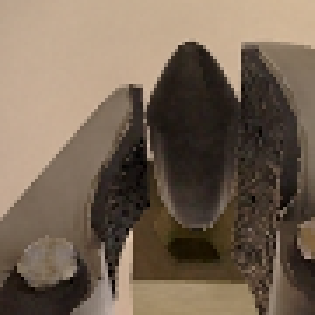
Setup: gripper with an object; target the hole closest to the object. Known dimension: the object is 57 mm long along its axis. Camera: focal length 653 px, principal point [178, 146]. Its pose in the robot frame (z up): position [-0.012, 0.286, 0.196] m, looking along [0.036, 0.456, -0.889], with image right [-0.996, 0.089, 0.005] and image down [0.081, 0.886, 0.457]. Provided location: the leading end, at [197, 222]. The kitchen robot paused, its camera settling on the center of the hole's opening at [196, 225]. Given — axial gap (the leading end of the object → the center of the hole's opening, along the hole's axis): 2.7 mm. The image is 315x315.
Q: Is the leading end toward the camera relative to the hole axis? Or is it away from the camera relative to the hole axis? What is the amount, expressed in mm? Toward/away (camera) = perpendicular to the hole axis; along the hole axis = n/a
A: toward, 1 mm

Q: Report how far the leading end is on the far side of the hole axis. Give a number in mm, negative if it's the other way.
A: -1

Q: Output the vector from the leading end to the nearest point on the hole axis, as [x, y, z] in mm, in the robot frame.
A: [0.0, -0.3, -0.5]

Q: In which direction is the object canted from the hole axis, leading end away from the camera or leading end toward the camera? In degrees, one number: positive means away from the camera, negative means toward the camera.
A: -8

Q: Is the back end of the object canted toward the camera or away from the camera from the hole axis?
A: away

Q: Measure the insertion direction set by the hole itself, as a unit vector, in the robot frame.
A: [0.11, 0.85, -0.51]

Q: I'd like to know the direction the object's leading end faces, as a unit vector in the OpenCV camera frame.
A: [0.04, 0.65, 0.76]

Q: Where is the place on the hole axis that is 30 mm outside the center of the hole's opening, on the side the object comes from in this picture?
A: [205, 165]

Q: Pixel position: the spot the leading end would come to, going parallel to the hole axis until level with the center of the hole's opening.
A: [196, 227]

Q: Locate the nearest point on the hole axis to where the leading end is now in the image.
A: [197, 220]

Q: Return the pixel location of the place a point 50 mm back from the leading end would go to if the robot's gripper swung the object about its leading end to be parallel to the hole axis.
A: [214, 106]
